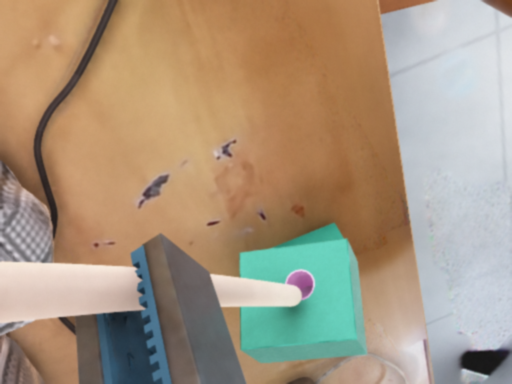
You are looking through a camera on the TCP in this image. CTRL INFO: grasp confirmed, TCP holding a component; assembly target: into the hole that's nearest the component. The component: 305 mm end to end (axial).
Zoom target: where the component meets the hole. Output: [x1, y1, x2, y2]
[250, 240, 350, 340]
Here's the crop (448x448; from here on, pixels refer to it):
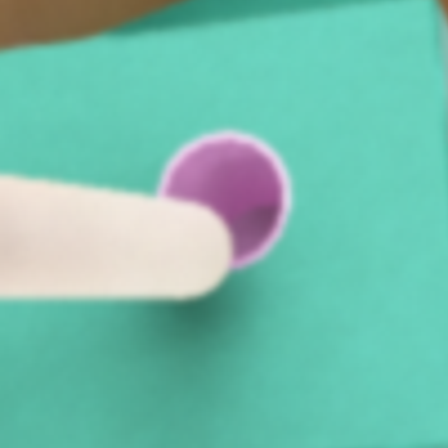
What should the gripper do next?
Swing the component's tail end 17° up in the image, pivoting on its leading end. Move the component 1.9 mm right and 8.9 mm up in the image. Then guide it straight in.
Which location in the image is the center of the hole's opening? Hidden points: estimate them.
(222, 201)
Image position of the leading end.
(186, 249)
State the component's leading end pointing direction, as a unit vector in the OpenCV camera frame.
[0.30, 0.15, 0.94]
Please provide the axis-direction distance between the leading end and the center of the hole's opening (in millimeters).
11.0
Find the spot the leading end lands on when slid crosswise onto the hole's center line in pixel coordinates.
(200, 172)
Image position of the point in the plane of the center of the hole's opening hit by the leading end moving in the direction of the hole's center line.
(208, 275)
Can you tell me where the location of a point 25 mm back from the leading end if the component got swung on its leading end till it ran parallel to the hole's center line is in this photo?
(129, 183)
